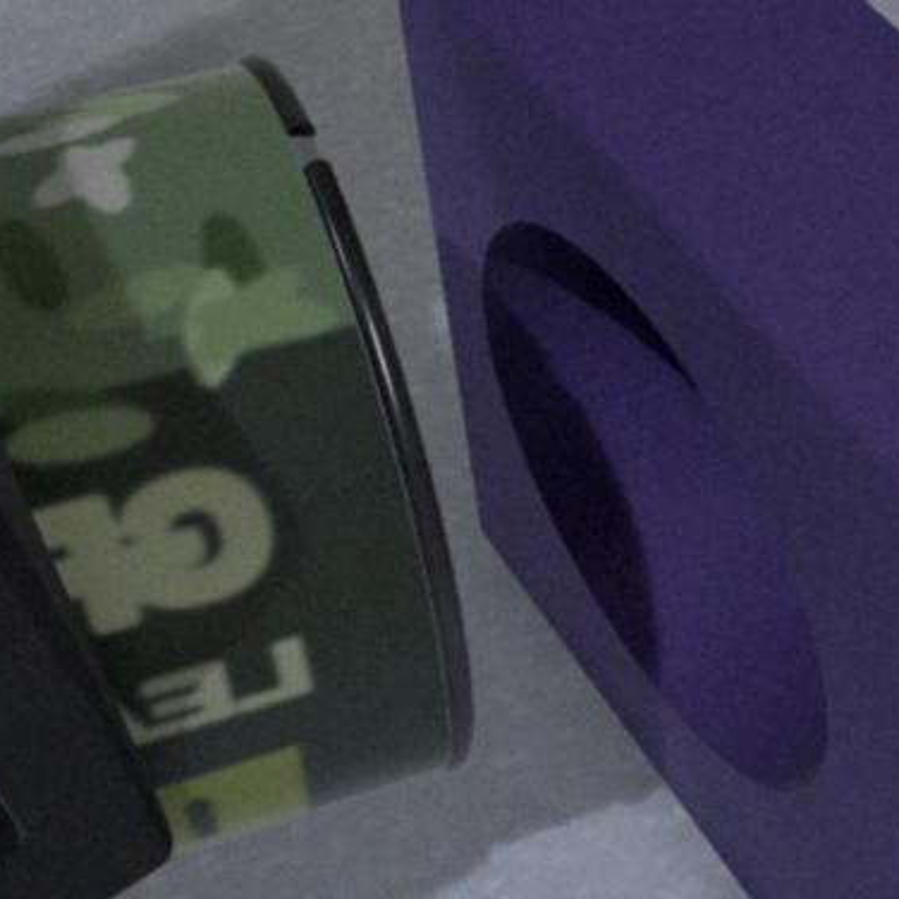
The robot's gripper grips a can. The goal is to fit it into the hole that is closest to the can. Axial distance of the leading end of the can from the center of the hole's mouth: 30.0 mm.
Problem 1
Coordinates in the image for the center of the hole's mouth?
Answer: (640, 512)
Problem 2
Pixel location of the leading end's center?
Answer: (356, 417)
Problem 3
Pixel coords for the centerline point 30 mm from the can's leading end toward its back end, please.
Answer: (55, 499)
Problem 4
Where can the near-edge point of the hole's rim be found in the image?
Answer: (752, 477)
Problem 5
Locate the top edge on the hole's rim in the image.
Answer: (497, 226)
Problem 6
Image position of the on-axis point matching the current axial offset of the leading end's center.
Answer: (417, 629)
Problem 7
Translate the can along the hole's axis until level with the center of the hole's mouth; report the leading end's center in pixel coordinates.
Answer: (609, 296)
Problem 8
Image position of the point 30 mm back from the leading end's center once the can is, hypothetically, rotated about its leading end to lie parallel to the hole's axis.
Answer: (76, 550)
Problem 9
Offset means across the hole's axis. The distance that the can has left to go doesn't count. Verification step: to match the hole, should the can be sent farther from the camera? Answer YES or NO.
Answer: YES
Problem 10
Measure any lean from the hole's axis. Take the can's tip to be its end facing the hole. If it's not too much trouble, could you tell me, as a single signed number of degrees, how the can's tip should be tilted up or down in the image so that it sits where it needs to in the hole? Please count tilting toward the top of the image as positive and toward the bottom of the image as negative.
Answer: +10.4°
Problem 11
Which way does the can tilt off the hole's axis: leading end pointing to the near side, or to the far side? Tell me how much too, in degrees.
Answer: Near side, 3.1 deg
